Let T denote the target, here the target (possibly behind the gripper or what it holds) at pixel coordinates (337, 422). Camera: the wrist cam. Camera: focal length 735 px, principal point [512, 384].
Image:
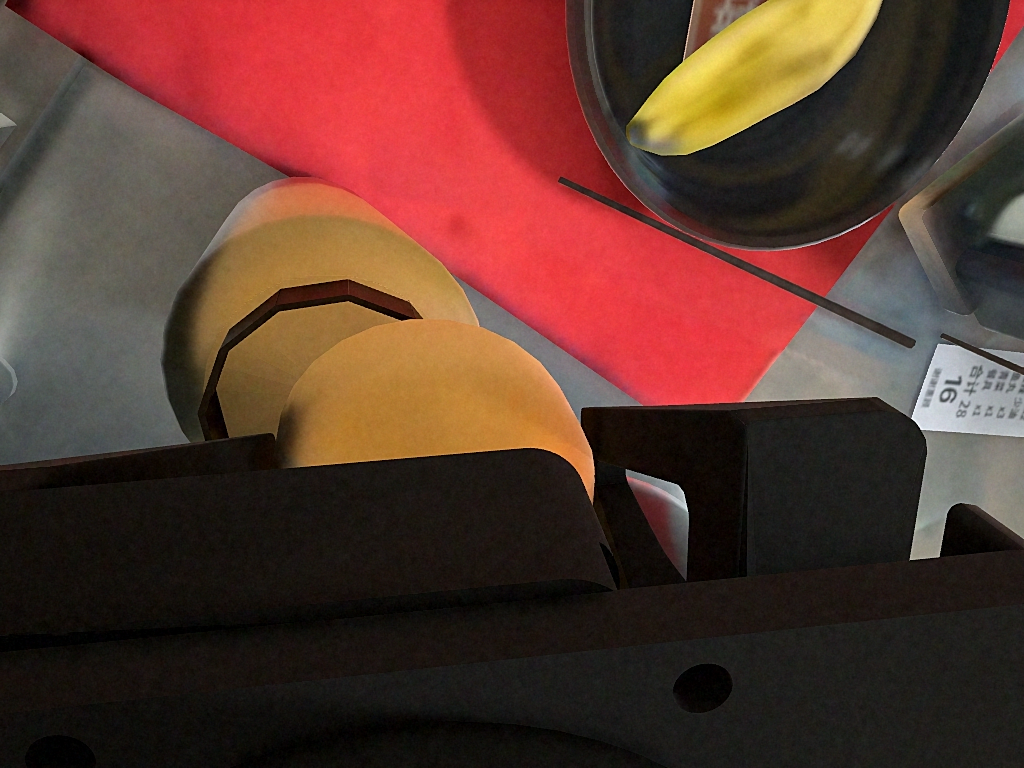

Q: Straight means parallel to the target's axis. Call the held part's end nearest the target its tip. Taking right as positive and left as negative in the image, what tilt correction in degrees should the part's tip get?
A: -5°

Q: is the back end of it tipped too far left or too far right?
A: left

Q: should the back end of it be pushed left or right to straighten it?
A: right

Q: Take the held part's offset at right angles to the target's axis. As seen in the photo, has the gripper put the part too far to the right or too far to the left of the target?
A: It has put it too far to the right.

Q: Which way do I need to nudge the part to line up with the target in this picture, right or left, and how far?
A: Left, 18 mm

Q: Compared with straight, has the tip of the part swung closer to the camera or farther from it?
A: closer

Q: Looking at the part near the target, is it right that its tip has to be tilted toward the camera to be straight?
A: No

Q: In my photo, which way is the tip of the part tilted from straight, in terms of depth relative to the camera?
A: Toward the camera

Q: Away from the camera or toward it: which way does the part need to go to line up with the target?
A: toward

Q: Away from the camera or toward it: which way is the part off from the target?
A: away

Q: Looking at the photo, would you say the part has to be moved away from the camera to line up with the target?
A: No
